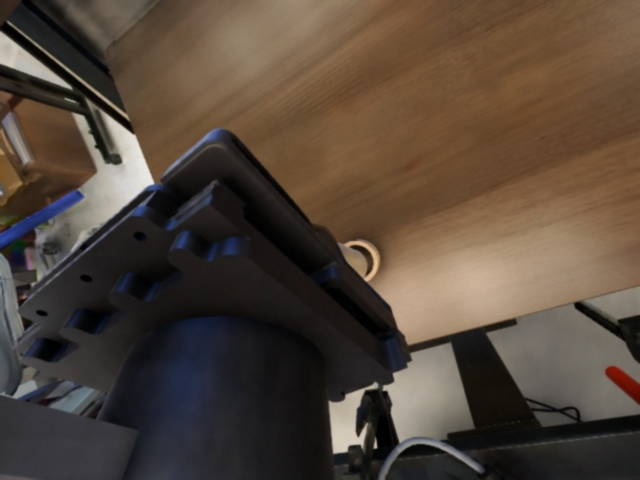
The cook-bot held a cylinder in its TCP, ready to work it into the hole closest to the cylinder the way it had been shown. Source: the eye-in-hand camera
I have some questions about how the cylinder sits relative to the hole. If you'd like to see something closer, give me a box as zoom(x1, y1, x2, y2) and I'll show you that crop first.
zoom(310, 200, 410, 300)
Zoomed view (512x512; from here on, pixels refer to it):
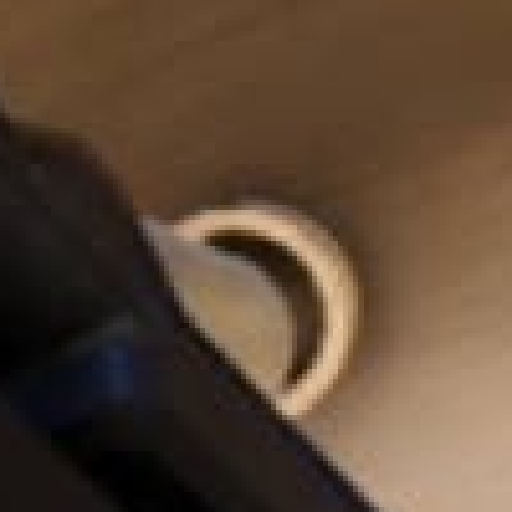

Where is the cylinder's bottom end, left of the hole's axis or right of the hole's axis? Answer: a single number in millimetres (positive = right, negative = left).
0.1

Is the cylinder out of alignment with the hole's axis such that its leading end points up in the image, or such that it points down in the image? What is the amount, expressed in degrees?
Hard to tell from this view: probably between 5° up and 24° down. A closer look or another angle would help.

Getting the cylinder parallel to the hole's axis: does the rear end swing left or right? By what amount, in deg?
Unclear from this view: probably between 11° left and 17° right. A closer look or another angle would help.

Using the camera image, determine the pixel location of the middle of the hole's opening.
(236, 319)

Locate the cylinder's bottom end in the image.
(211, 341)

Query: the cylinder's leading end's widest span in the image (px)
174 px

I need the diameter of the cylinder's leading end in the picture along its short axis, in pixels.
163 px

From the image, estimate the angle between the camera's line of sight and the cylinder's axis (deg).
21°

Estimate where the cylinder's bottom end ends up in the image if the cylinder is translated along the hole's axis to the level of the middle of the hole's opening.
(236, 320)
